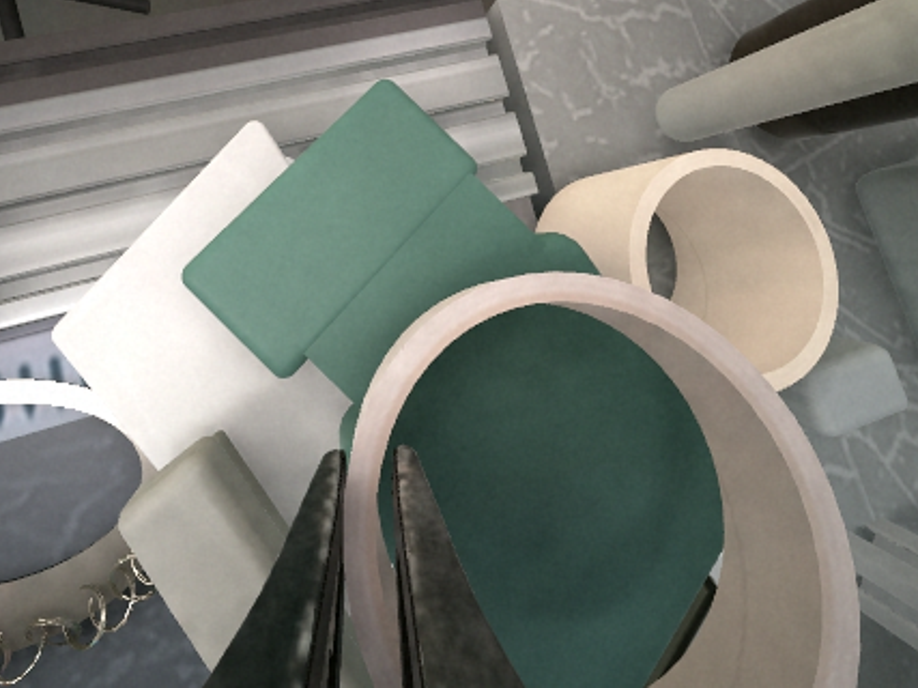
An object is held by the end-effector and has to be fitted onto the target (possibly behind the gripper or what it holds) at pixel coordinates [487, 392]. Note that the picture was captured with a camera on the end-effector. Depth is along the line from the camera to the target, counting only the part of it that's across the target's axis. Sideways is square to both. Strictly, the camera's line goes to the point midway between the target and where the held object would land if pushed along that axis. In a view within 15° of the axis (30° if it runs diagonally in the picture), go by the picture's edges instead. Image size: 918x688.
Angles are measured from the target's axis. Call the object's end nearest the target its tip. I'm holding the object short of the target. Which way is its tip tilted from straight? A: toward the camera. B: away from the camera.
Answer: B
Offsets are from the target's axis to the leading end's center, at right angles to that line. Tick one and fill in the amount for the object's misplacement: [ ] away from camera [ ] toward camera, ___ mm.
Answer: Away from camera, 16.3 mm
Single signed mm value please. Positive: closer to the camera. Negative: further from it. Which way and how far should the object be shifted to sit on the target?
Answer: 16.3
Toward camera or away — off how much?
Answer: 16.3 mm away from the camera.
